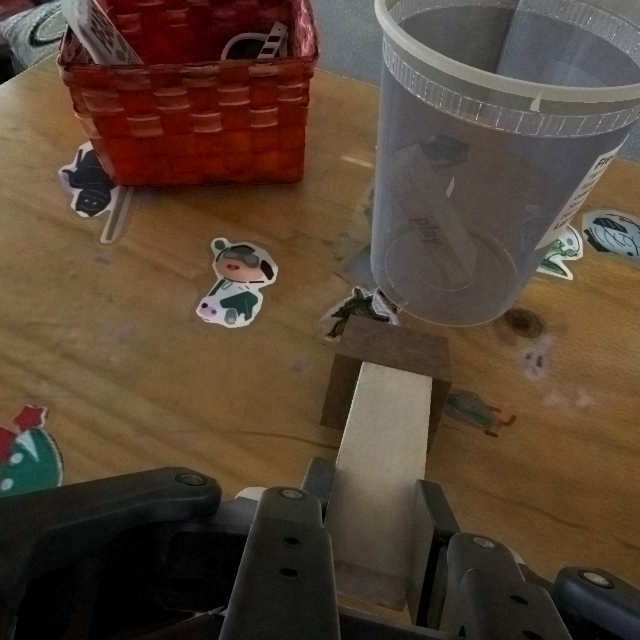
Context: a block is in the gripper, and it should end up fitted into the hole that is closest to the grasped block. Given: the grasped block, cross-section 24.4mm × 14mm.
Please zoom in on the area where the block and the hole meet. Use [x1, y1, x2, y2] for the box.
[270, 280, 610, 620]
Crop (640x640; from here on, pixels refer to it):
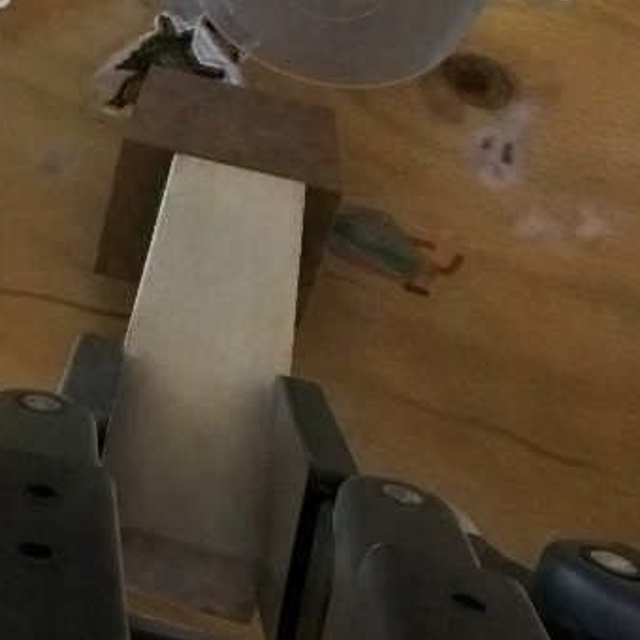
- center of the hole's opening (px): [222, 226]
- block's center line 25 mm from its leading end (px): [216, 289]
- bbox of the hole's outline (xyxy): [148, 174, 298, 278]
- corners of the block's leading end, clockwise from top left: [175, 150], [306, 181], [289, 238], [163, 207]
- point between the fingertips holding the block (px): [188, 428]
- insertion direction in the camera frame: [0.18, -0.33, 0.93]
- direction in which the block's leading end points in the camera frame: [0.22, -0.53, 0.82]
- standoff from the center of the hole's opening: 4.6 mm
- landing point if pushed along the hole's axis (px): [234, 184]
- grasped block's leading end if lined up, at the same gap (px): [220, 238]

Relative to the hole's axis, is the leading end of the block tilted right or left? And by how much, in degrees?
2 deg right

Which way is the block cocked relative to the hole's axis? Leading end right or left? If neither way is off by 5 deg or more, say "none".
none

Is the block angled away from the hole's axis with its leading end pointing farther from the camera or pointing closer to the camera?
closer

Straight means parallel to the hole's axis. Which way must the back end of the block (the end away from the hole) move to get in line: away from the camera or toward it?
Toward it

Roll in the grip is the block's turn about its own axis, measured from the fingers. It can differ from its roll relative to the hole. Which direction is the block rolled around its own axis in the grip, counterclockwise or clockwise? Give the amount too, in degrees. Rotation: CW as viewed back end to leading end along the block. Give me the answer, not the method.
1 deg counterclockwise

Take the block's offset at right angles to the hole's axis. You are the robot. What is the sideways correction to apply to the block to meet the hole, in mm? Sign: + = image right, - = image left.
-1.2 mm

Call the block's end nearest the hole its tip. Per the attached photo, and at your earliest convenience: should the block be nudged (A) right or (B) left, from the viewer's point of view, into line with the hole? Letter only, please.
B

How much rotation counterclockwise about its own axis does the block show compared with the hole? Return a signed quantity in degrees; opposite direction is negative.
1

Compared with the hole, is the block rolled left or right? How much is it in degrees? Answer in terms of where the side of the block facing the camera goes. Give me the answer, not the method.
1 deg left

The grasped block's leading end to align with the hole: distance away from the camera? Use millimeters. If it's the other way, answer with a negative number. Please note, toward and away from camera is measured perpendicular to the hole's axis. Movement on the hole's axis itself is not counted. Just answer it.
9.3
